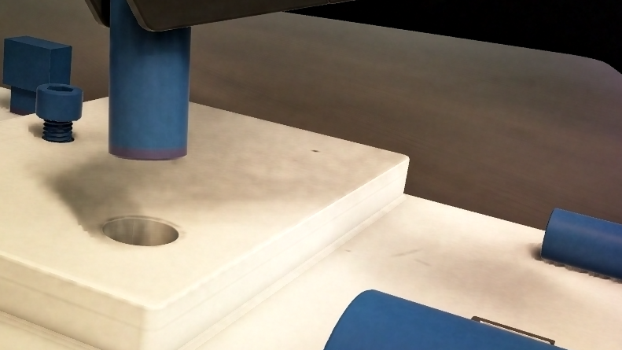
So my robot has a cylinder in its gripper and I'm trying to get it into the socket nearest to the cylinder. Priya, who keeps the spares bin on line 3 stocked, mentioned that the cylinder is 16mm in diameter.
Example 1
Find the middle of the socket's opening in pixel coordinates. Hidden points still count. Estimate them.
[140, 231]

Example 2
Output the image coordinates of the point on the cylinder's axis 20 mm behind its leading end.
[150, 56]

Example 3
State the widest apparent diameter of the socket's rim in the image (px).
76 px

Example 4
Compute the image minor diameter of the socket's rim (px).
27 px

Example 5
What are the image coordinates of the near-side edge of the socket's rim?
[139, 245]

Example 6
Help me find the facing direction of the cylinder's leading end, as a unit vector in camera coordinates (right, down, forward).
[-0.05, 0.98, 0.19]

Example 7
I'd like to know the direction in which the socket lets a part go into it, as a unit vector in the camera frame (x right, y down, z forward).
[-0.13, 0.94, 0.32]

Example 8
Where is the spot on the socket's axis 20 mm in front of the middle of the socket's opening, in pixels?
[148, 145]

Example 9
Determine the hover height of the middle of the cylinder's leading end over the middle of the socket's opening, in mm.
21.4 mm

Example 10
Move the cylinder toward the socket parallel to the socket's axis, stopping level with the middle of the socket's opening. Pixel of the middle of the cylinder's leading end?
[138, 251]

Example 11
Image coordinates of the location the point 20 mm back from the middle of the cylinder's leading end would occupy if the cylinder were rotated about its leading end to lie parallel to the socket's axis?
[156, 58]

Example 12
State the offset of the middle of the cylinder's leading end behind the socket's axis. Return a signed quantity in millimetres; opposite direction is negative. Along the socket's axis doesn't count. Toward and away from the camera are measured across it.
-12.2

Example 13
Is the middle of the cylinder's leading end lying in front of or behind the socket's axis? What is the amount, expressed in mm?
in front, 12.2 mm

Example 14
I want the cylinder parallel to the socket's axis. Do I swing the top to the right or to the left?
right

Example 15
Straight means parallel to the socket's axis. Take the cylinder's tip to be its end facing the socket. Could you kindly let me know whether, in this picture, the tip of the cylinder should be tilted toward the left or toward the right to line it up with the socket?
The tip should be tilted toward the left.

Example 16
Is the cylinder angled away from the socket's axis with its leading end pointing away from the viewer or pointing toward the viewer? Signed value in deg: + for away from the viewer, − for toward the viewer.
-8

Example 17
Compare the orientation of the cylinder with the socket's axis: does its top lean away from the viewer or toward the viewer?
away

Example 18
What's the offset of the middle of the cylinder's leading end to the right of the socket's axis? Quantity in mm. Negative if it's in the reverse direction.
0.0
